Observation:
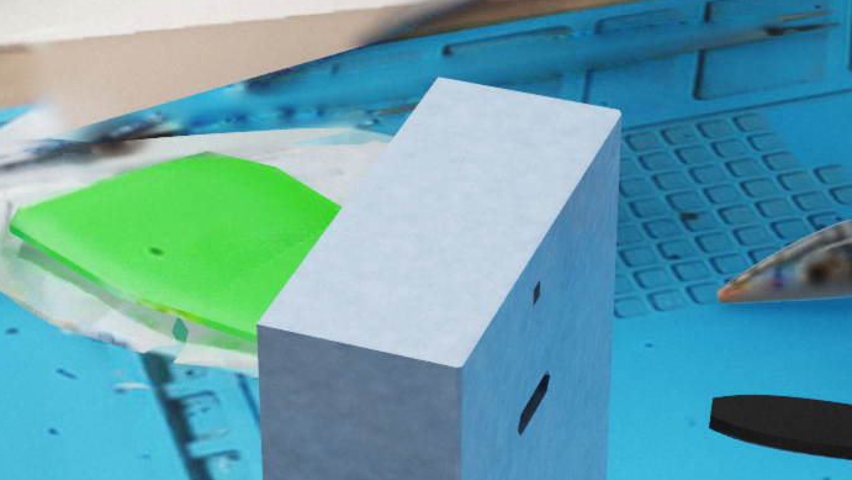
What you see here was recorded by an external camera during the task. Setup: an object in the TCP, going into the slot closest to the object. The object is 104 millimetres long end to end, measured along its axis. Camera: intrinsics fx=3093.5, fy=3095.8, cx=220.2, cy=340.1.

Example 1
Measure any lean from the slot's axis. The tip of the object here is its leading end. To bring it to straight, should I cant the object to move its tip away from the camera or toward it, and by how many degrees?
Tip away from the camera, 12°
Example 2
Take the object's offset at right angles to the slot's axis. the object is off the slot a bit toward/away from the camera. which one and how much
away, 1.2 mm
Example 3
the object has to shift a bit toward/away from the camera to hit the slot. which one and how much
toward, 1.2 mm
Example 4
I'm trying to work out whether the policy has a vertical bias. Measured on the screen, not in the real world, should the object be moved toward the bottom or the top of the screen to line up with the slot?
Bottom
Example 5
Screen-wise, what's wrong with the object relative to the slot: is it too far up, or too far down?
It's too far up on the screen.
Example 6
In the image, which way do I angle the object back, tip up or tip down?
Tip up
